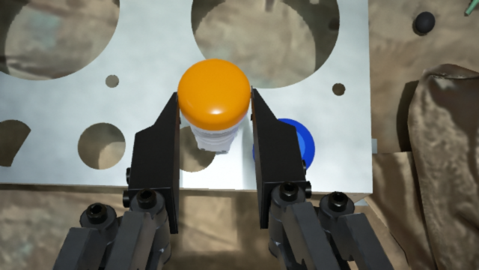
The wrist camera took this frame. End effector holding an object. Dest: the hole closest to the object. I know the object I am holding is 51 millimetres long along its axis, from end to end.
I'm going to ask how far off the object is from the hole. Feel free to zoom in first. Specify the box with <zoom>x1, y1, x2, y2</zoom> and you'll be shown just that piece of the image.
<zoom>160, 70, 340, 250</zoom>
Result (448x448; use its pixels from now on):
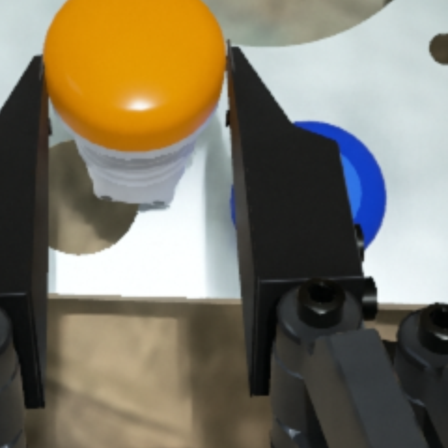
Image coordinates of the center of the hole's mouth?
(80, 196)
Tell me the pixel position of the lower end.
(136, 176)
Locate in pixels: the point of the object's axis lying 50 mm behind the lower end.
(134, 40)
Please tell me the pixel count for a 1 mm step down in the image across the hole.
5.4
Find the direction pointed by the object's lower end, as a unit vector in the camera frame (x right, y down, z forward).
[-0.04, 0.40, 0.91]
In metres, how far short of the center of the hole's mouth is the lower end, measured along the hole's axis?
Hard to tell from nearly end-on: about 0.000 to 0.009 m. A look from the side would help.
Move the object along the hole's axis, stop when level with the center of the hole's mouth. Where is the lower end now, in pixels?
(136, 179)
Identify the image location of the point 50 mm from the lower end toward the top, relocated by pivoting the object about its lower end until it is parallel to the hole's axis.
(134, 110)
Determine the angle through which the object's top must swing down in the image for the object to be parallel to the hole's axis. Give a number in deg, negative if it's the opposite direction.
12.4
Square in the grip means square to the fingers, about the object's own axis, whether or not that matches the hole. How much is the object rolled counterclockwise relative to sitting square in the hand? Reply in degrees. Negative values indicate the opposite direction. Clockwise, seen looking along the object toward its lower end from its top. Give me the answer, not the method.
-8.3
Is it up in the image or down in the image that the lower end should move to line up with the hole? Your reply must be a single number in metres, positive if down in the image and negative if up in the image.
0.003
